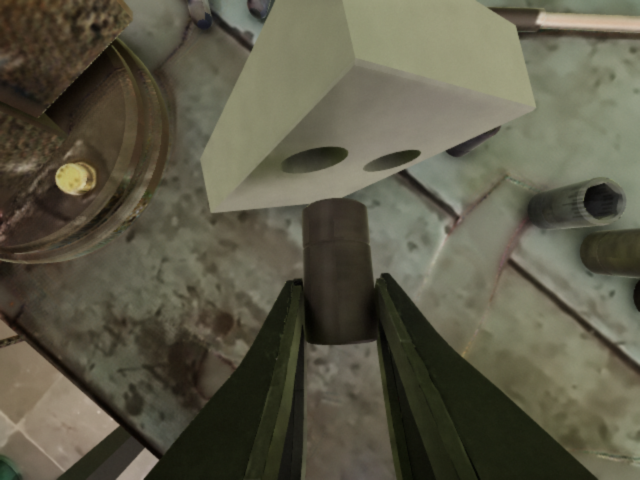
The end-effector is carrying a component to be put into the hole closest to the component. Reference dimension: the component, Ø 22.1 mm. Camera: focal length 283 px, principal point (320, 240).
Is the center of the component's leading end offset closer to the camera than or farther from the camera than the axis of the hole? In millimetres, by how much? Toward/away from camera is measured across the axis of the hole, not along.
0 mm
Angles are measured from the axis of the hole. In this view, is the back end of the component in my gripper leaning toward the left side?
Yes
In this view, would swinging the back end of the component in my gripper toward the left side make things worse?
Yes
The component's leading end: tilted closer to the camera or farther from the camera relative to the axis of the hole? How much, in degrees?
farther, 13 degrees
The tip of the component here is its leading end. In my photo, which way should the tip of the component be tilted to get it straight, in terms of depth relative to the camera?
Toward the camera
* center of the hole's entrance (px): (314, 161)
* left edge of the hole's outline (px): (279, 169)
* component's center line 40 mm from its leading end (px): (341, 332)
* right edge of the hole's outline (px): (348, 153)
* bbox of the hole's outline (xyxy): [279, 146, 348, 173]
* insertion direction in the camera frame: [-0.21, -0.98, 0.04]
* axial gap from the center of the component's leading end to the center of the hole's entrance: 18 mm
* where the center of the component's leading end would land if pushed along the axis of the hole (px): (323, 159)
